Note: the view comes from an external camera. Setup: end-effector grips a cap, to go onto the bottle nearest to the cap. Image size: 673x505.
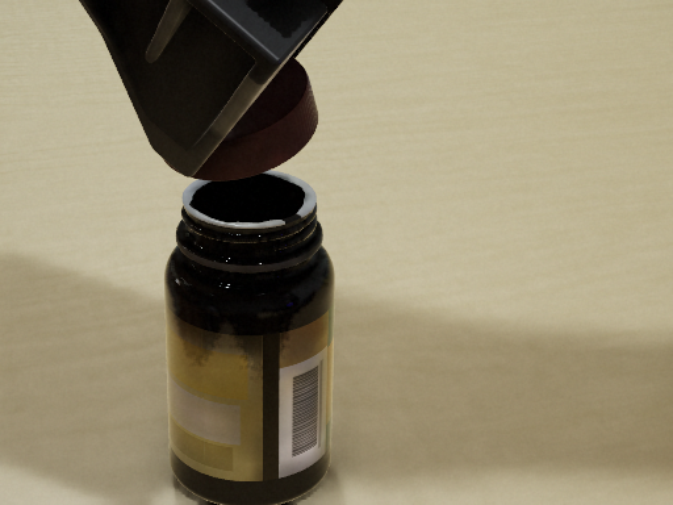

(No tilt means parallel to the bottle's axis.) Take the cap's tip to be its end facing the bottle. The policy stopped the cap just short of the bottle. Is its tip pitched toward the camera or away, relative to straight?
Its tip is pitched away from the camera.

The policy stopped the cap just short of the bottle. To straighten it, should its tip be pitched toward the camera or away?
Its tip should be pitched toward the camera.

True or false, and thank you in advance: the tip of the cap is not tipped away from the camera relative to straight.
False

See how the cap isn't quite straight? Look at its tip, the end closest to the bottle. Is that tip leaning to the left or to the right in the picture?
Right

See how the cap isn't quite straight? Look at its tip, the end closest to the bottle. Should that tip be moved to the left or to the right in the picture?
Left

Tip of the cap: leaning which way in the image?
Right

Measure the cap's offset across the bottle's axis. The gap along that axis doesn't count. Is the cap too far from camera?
No

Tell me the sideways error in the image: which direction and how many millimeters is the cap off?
Left, 2.6 mm
